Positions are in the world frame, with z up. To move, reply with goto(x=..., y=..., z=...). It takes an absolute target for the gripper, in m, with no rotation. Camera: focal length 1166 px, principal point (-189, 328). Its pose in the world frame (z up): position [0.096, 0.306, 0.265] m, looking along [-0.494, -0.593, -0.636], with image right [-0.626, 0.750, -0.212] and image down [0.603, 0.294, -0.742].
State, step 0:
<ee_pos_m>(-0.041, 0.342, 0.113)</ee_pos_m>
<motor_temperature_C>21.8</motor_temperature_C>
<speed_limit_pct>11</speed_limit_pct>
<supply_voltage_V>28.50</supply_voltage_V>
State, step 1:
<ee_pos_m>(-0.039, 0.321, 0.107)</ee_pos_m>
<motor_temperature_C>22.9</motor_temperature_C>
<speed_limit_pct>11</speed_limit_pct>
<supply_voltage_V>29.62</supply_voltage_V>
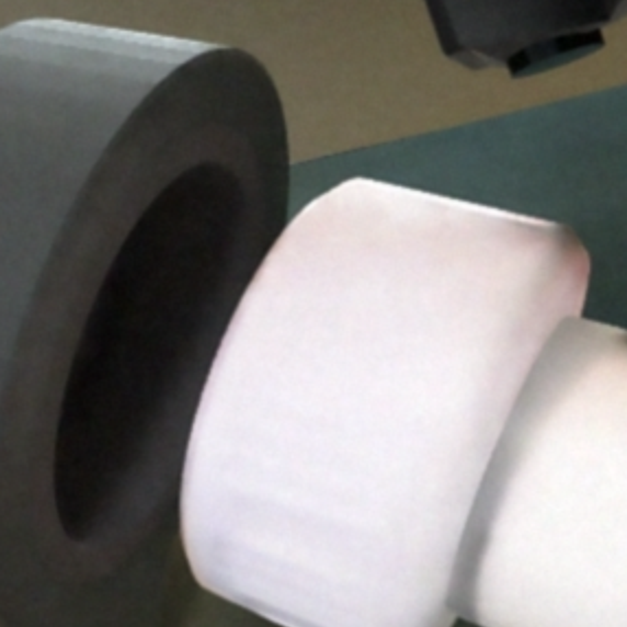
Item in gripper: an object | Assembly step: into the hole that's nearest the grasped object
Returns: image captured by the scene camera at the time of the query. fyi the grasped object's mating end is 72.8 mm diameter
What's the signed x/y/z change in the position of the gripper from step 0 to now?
(0.002, -0.021, -0.006)
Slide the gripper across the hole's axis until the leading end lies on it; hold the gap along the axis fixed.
goto(x=-0.039, y=0.321, z=0.104)
